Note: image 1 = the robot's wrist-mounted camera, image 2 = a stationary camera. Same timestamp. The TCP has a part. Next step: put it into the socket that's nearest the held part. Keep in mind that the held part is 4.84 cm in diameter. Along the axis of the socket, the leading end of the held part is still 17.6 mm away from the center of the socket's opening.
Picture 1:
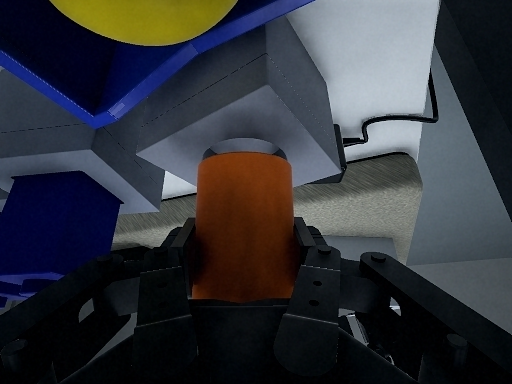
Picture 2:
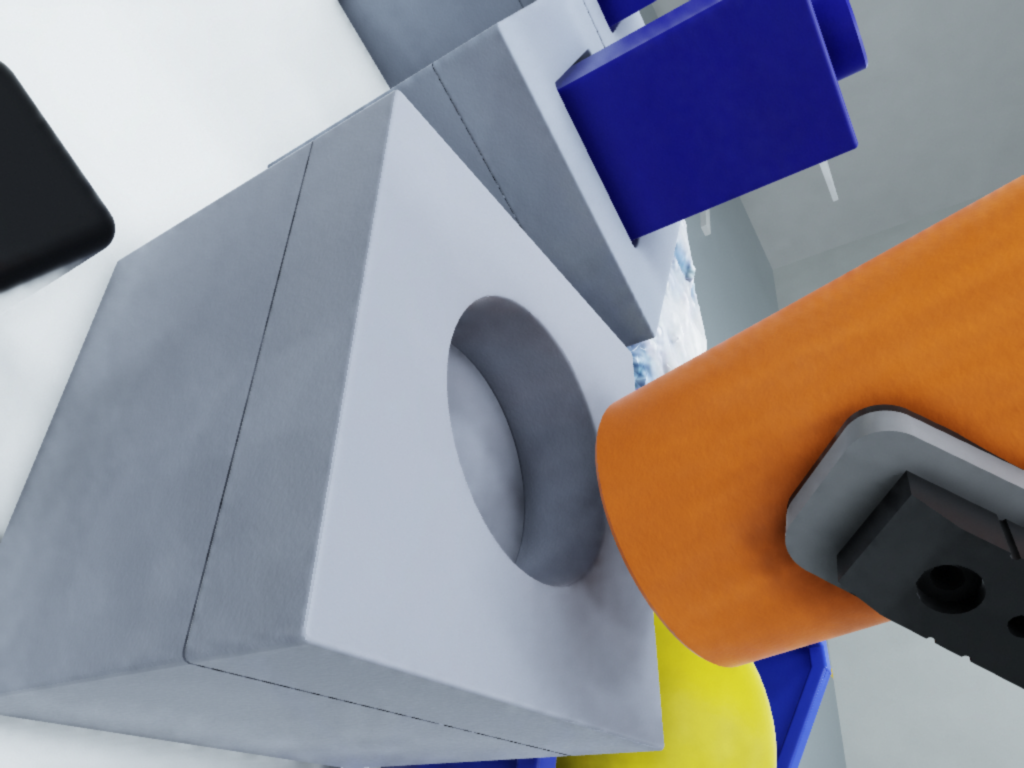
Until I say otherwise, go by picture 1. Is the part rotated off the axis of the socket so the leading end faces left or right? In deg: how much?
0°
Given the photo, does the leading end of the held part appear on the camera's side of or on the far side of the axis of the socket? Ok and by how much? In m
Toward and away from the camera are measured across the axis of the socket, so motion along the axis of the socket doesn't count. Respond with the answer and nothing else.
0.0233 m to the camera's side
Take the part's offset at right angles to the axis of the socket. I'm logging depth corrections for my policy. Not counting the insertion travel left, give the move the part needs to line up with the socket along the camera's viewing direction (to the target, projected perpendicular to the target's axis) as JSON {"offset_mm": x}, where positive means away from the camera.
{"offset_mm": 23.3}
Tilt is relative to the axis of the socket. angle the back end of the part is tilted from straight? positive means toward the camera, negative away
-12°
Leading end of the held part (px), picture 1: [245, 169]
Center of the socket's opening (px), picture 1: [244, 164]
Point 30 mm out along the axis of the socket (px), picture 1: [244, 208]
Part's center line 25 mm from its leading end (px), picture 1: [245, 216]
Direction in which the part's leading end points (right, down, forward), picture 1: [-0.01, -0.97, 0.26]
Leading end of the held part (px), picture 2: [680, 524]
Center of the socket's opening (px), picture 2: [538, 435]
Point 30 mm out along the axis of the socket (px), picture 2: [698, 387]
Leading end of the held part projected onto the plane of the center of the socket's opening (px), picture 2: [590, 543]
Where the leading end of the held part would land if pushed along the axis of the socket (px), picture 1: [245, 141]
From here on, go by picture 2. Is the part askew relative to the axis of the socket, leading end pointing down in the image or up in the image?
Down
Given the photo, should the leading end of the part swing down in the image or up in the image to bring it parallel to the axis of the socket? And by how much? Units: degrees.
11° up
